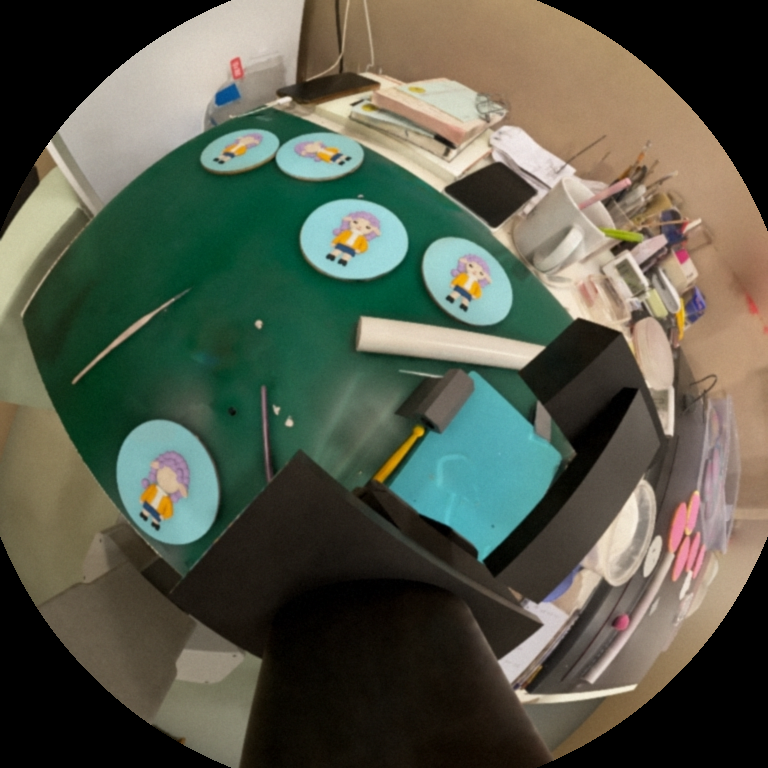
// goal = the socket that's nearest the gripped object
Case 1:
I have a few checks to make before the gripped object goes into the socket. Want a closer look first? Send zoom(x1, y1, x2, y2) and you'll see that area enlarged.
zoom(360, 370, 460, 470)
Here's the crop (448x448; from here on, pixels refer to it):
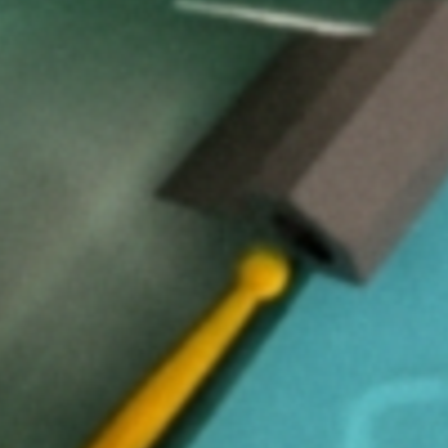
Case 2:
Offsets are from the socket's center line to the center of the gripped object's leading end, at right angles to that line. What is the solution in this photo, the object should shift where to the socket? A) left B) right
B
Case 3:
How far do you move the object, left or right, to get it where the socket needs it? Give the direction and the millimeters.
2 mm right
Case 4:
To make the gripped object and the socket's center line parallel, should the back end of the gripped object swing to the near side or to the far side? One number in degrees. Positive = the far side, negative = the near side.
-1
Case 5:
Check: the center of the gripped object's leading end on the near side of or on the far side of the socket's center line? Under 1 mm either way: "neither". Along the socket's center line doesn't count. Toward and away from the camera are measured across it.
near side
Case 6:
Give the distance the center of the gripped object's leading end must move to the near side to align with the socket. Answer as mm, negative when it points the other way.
-4
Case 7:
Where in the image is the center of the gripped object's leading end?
(277, 250)
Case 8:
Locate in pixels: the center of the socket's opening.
(302, 238)
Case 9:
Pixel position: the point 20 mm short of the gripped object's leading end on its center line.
(183, 364)
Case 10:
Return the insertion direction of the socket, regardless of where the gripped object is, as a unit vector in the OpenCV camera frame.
[0.65, -0.71, 0.28]
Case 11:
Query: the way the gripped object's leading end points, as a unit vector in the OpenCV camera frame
[0.64, -0.72, 0.27]
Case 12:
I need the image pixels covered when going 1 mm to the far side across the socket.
2.0
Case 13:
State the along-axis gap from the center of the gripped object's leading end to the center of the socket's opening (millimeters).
5
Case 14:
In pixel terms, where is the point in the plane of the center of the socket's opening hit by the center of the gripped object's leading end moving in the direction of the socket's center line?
(299, 223)
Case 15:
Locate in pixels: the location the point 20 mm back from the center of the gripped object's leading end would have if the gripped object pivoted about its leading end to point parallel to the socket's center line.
(183, 363)
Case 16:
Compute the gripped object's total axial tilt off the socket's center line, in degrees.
1
